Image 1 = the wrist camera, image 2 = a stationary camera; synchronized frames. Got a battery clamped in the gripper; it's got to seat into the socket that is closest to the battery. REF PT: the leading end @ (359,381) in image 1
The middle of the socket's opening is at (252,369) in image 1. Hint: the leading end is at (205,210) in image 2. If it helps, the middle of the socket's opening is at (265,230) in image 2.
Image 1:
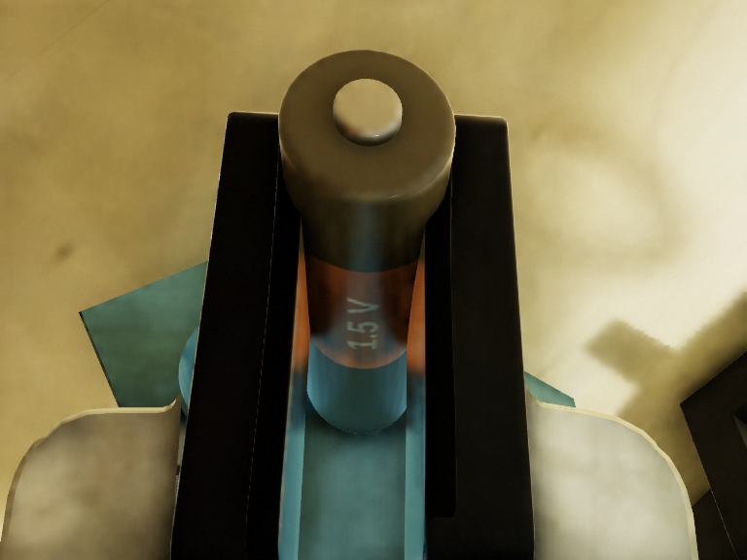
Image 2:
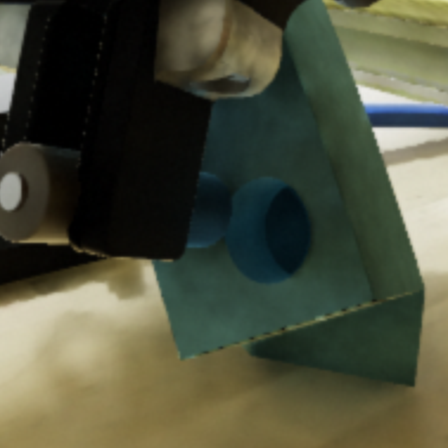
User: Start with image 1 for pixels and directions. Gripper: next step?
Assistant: Swing the battery's back end 6° further from the camera, pivoting on its leading end. Shift the battery 13.1 mm to the left and 2.7 mm further from the camera. Then slide it straight in.
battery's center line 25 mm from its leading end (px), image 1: (368,288)
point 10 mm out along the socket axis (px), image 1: (246,328)
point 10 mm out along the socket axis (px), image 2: (237,231)
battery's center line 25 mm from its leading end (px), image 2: (122,196)
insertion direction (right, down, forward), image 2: [0.62, -0.13, 0.78]
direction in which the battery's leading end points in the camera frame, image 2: [0.61, -0.04, 0.79]
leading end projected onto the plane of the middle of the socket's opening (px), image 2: (207,210)
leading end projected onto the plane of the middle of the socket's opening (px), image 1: (359,383)
